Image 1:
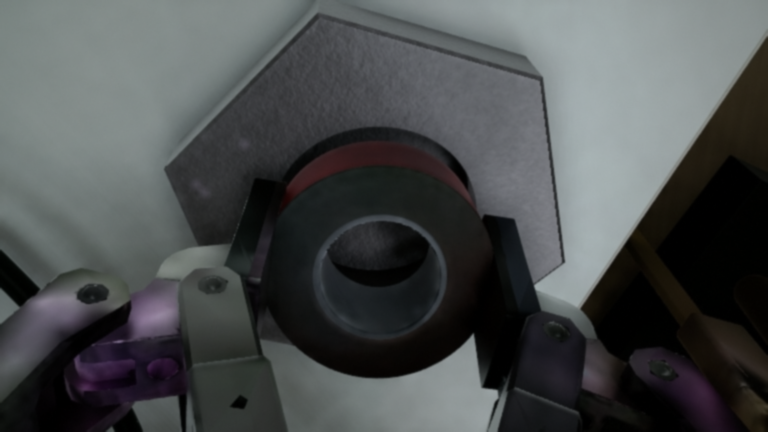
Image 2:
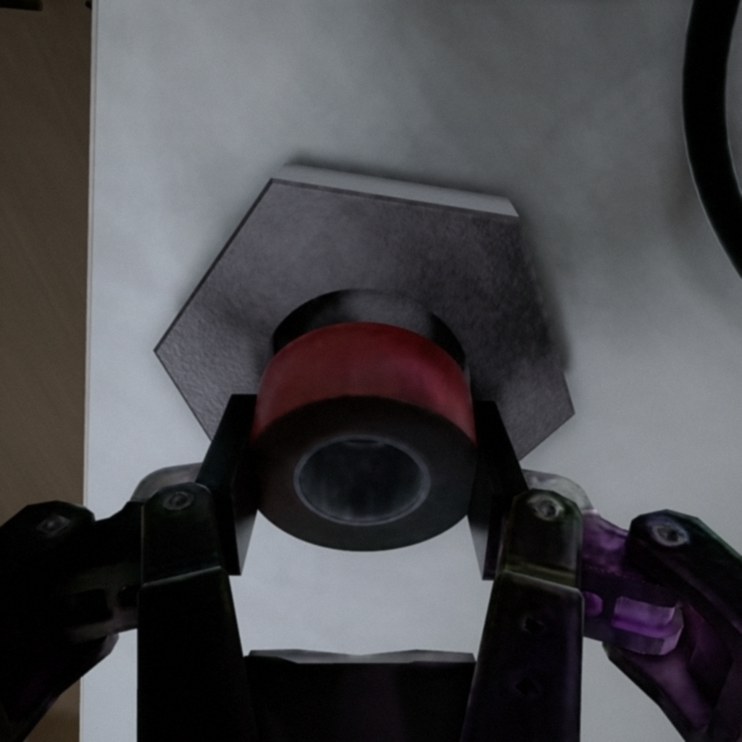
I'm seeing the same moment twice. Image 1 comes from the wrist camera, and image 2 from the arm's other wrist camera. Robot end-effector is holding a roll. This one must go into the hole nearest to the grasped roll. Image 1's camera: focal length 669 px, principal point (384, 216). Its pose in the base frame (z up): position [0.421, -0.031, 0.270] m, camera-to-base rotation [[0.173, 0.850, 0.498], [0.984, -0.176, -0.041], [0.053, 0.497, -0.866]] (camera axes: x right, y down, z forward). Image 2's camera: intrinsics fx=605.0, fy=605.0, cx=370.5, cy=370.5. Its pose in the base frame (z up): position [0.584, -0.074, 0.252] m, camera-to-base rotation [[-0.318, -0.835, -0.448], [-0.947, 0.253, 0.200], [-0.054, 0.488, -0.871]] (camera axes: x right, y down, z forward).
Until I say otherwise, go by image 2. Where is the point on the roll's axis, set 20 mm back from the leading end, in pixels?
(363, 466)
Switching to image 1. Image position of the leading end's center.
(376, 239)
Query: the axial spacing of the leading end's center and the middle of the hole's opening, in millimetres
10.3 mm
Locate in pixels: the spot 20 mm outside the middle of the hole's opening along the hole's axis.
(379, 261)
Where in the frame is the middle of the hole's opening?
(376, 219)
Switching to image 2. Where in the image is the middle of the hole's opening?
(365, 383)
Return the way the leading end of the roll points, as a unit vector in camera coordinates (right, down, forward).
[0.01, -0.64, 0.77]
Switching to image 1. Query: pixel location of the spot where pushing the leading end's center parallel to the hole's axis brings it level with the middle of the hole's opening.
(374, 219)
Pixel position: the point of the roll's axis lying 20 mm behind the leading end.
(378, 271)
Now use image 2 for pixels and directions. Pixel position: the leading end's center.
(364, 405)
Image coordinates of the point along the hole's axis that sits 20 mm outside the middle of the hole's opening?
(360, 427)
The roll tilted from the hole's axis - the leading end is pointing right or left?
Left
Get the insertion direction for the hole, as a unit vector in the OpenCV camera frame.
[0.05, -0.49, 0.87]
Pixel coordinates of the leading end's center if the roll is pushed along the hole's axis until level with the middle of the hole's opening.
(367, 384)
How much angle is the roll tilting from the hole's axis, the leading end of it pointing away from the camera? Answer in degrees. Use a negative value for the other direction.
-10
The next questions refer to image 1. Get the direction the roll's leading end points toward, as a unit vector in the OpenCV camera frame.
[-0.04, -0.33, 0.94]
